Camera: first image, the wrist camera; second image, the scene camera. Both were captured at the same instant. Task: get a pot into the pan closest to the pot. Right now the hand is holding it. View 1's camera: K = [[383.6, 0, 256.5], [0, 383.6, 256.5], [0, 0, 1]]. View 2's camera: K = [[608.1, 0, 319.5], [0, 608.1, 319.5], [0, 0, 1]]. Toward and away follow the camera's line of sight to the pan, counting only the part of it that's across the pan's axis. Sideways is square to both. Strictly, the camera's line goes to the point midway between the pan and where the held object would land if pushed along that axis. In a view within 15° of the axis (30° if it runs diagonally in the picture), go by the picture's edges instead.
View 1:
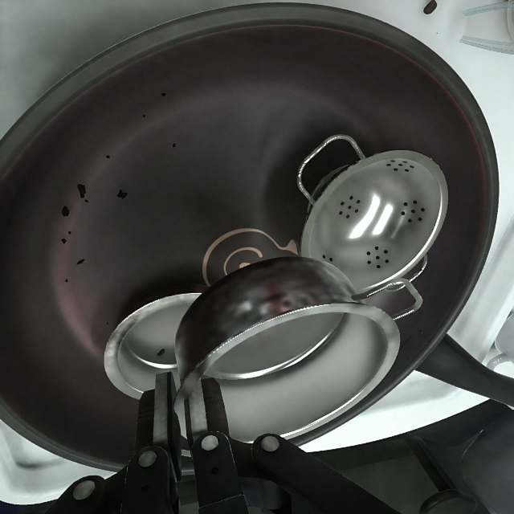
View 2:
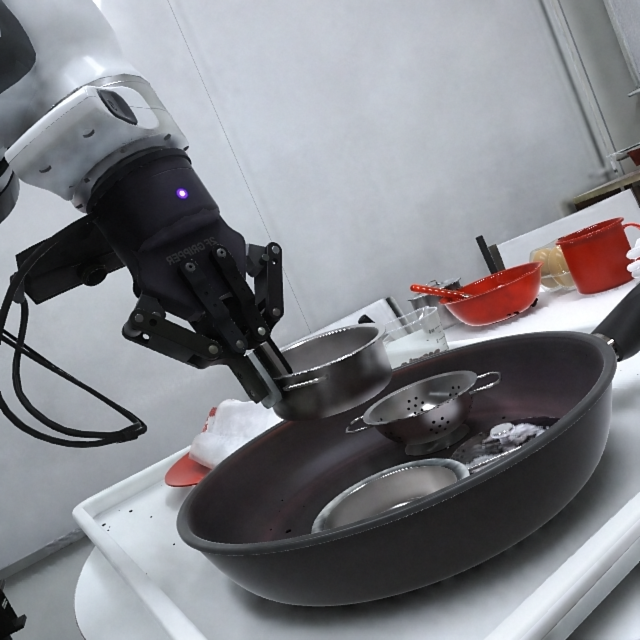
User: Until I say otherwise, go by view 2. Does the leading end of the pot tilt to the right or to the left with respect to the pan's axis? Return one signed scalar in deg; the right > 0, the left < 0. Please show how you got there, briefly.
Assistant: Leading end at (334, 395)
30 mm back along its center line: (321, 357)
If it were straight, that would be at (318, 357)
The difference has a component of 2.7 px to the right
At about 1.4 px/mm, that's 2.7 / 1.4 = 1.9 mm
Its rear end leans asin(1.9 / 30) = 4° that way, so its leading end points to the left
Answer: -4
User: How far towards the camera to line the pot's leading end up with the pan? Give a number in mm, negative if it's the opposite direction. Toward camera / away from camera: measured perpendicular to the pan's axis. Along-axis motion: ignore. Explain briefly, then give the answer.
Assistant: View 2: leading end at (334, 395), pan at (383, 418)
View 1: leading end at (265, 322), pan at (272, 318)
Let g be the gap along the axis, d the offset away from view 2's camera, and s the offset to the right in view 2
s ≈ -25.2 mm
In view 2 it looks 28.5 mm out along the axis: 0.97 g + 0.26 d + 0.01 s = 28.5
In view 1 it looks -3.7 mm across the axis (right is positive): 0.83 d + 0.56 s = -3.7
Solving: g = 26.3 mm, d = 12.5 mm
Answer: 12.5
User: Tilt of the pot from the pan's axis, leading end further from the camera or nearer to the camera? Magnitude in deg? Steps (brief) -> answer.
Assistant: If it were straight, the pot would be seen about 79° from end-on
It's seen about 73° from end-on
Its rear end leans 79 - 73 = 6° nearer to the camera, so its leading end points further from the camera
Answer: 6° further
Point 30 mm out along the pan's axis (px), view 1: (291, 356)
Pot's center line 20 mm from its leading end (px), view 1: (279, 355)
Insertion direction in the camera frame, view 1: [-0.31, -0.53, 0.79]
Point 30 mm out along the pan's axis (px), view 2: (366, 380)
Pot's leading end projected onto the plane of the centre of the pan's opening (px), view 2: (349, 428)
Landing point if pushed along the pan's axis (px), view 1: (249, 290)
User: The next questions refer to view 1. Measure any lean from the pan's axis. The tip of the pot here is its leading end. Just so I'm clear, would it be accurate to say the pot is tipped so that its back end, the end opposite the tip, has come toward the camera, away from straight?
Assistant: No
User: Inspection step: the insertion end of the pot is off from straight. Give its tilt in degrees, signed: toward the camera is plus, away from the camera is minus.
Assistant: 6°
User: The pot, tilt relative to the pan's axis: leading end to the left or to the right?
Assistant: Right
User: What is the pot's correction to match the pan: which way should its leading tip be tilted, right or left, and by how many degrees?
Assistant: Left, 3 degrees
